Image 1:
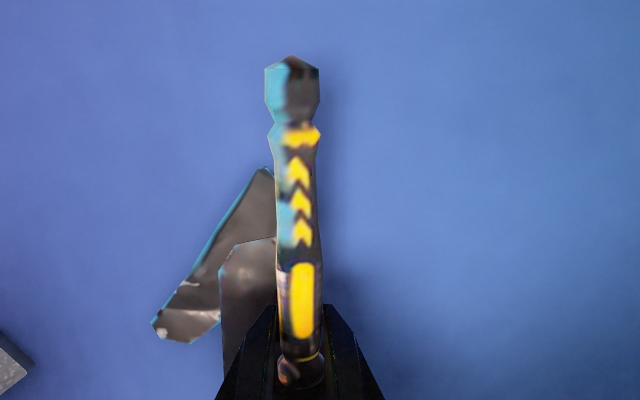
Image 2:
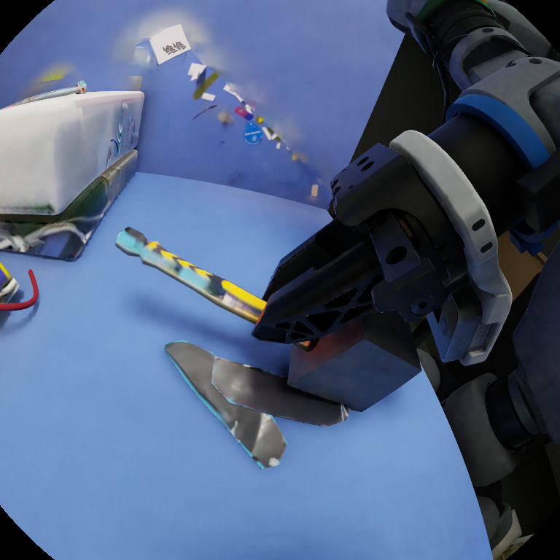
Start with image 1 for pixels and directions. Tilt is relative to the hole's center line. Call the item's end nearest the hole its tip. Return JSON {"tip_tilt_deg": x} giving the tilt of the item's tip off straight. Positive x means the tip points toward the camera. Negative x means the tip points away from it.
{"tip_tilt_deg": 2}
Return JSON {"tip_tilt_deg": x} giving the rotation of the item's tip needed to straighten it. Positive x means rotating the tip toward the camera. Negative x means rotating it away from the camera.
{"tip_tilt_deg": -2}
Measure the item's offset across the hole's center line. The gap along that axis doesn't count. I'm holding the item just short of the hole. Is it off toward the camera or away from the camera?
It's off away from the camera.
